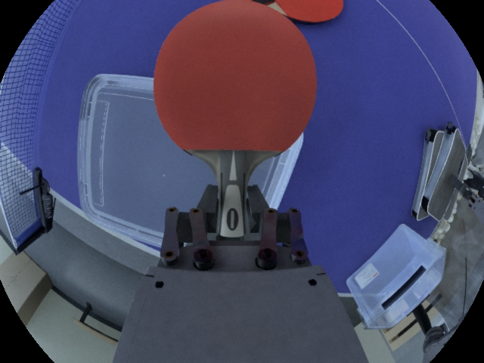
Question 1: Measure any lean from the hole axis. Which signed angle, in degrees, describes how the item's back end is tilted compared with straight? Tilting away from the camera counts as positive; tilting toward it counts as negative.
-4°

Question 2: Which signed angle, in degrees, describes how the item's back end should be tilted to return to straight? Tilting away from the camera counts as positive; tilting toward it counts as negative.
+4°

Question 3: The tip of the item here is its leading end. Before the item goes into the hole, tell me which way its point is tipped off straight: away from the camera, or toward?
Away

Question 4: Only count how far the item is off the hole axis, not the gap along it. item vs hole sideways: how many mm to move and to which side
2.6 mm, left

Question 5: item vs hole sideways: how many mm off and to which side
2.6 mm, right

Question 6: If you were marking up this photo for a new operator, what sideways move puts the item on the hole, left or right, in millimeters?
Left, 2.6 mm
